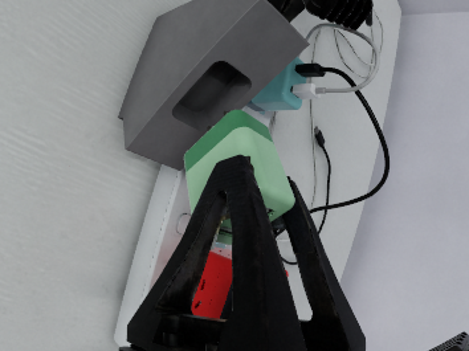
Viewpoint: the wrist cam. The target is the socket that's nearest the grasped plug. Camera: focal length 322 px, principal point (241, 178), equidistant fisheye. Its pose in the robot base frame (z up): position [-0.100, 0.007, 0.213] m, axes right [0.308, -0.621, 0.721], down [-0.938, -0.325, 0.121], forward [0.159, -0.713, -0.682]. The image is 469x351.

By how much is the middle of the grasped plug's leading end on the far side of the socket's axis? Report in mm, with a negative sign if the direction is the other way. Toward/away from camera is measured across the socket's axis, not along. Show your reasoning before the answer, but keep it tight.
Leading end at (219, 120), socket at (211, 98)
Gap along the axis ≈ 20.7 mm
Pushed straight in, it lands at (210, 98)
Its miss has a component of 0.3 px to the near side
Scale that way ≈ 1.37 px/mm
Offset = 0.3 / 1.37 = 0.2 mm
=> -0.2
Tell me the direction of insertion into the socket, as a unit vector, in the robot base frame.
[0.70, 0.00, -0.72]
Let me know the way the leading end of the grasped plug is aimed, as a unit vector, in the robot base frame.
[0.76, -0.05, -0.65]
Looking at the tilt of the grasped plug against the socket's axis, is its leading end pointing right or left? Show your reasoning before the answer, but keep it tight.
Leading end at (219, 120)
20 mm back along its center line: (226, 148)
If it were straight, that would be at (230, 146)
The difference has a component of 4.2 px left
At about 2.08 px/mm, that's 4.2 / 2.08 = 2.0 mm
Its back end leans asin(2.0 / 20) = 6° that way, so its leading end points right
=> Right
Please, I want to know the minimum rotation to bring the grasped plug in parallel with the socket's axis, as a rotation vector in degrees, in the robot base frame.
[2, 5, 2]
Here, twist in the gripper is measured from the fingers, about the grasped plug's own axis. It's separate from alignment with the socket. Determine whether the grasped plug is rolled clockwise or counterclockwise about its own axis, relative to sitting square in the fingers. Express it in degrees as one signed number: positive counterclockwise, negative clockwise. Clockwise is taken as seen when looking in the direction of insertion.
1
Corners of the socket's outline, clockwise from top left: (219, 56), (256, 83), (205, 133), (167, 114)
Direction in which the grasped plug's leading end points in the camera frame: [-0.21, -0.78, 0.60]
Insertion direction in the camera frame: [-0.30, -0.74, 0.60]
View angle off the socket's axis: 38°
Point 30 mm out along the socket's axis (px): (226, 131)
